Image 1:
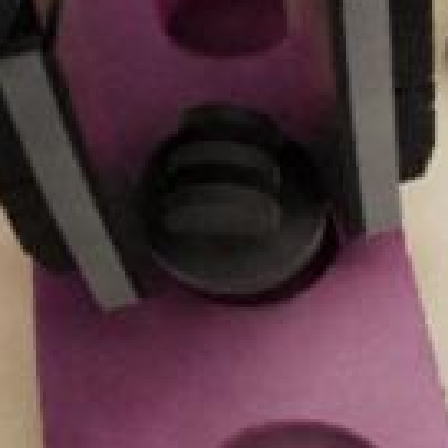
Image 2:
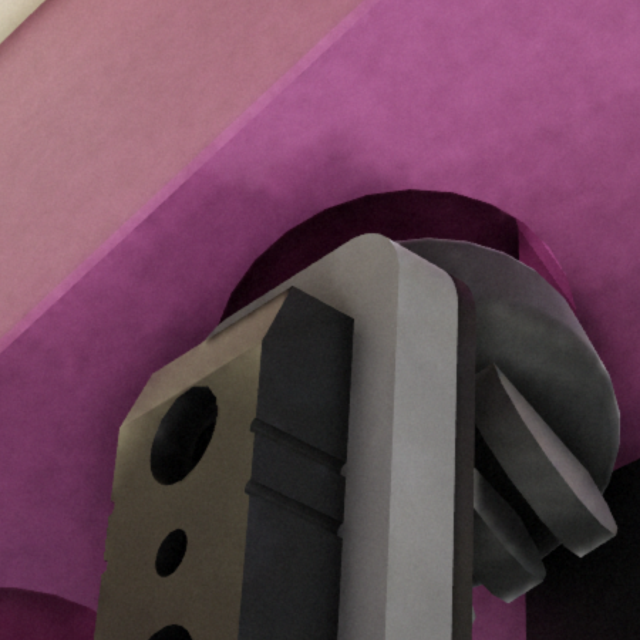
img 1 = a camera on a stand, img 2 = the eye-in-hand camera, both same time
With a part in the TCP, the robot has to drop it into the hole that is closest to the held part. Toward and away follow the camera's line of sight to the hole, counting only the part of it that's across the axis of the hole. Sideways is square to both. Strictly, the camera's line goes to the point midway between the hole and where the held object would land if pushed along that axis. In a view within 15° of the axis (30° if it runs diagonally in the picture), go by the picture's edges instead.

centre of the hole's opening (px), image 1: [247, 222]
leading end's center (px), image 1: [233, 216]
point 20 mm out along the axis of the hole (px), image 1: [235, 170]
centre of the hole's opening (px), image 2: [399, 355]
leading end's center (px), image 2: [413, 384]
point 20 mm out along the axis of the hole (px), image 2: [491, 520]
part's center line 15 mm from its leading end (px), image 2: [472, 514]
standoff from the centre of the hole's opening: 0.1 cm
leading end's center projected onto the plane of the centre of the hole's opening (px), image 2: [408, 374]
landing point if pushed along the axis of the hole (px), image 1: [234, 219]

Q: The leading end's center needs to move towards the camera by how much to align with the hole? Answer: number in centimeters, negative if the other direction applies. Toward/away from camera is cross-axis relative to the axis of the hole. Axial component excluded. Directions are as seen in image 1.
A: 0.1

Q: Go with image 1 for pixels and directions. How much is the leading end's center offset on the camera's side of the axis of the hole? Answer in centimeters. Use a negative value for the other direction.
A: -0.1

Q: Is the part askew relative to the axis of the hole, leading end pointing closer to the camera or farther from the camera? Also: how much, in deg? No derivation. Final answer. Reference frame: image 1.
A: 3.3 deg closer

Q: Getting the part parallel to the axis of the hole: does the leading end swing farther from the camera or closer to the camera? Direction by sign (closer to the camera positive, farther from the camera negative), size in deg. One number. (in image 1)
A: -3.3
